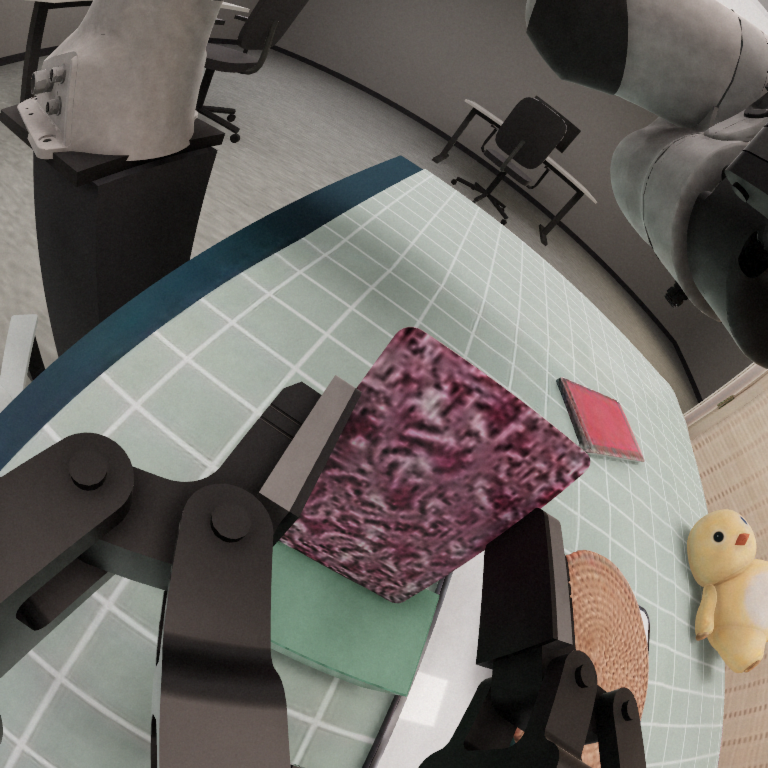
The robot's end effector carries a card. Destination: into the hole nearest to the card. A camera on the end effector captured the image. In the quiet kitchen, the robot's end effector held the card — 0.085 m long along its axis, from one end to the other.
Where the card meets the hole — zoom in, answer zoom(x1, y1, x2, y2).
zoom(250, 350, 630, 730)
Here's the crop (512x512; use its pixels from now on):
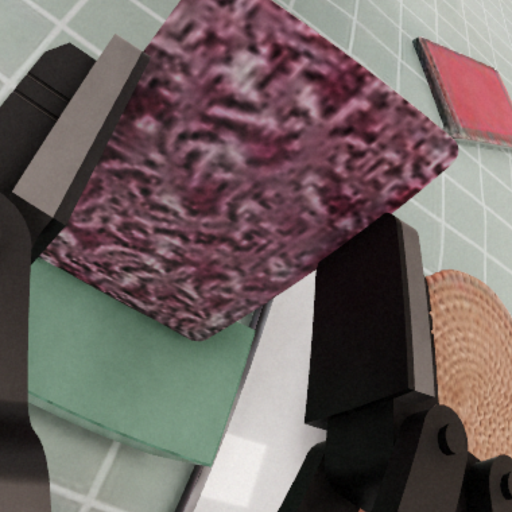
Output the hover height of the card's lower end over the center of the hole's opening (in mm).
2.2
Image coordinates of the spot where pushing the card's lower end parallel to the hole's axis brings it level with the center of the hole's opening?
(103, 296)
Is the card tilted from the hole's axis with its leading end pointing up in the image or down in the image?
Down
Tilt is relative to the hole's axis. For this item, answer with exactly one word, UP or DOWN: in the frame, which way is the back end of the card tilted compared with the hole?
UP
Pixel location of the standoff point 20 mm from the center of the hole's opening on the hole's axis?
(126, 266)
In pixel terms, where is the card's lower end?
(107, 295)
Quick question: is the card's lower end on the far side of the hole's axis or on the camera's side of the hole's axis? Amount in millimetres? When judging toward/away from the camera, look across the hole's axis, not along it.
0.3 mm to the far side
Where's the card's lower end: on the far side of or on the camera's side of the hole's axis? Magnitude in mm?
0.3 mm to the far side
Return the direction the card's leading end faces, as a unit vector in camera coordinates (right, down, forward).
[-0.54, 0.70, 0.47]
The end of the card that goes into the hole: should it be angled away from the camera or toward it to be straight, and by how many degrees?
Away from the camera, 12°
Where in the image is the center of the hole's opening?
(95, 281)
